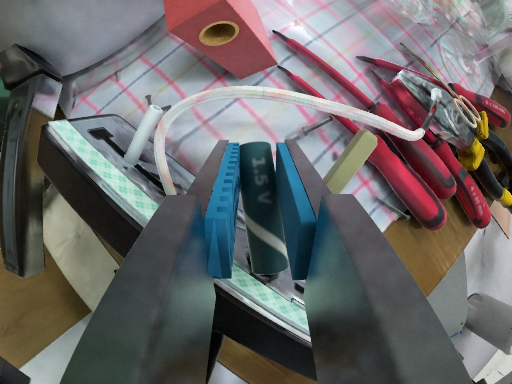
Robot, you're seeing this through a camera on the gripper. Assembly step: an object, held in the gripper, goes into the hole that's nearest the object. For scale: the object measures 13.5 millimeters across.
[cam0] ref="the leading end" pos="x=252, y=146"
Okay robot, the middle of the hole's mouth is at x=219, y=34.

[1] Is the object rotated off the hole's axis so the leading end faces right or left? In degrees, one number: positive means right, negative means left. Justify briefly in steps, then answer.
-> Leading end at x=252, y=146
30 mm back along its center line: x=264, y=226
If it were straight, that would be at x=274, y=223
The difference has a component of 9.9 px left
At about 2.72 px/mm, that's 9.9 / 2.72 = 3.6 mm
Its back end leans asin(3.6 / 30) = 7° that way, so its leading end points right
Final answer: 7
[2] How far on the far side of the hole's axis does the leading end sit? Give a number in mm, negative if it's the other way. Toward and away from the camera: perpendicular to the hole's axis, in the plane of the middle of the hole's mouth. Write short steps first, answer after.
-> Leading end at x=252, y=146, hole at x=219, y=34
Gap along the axis ≈ 54.6 mm
Pushed straight in, it lands at x=219, y=31
Its miss has a component of 2.2 px closer to the camera
Scale that way ≈ 1.3 px/mm
Offset = 2.2 / 1.3 = 1.7 mm
Final answer: -1.7
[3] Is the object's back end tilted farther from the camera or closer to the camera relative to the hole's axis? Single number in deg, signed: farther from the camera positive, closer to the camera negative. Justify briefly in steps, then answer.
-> If it were straight, the object would be seen about 80° from end-on
It's seen about 75° from end-on
Its back end leans 80 - 75 = 5° closer to the camera, so its leading end points farther from the camera
Final answer: -5
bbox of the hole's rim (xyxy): [202, 23, 235, 43]
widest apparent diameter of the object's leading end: 36 px
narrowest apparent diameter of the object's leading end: 9 px
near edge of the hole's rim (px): x=216, y=24
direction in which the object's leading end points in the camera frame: [-0.14, -0.99, 0.07]
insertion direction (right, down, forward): [-0.27, -0.96, -0.01]
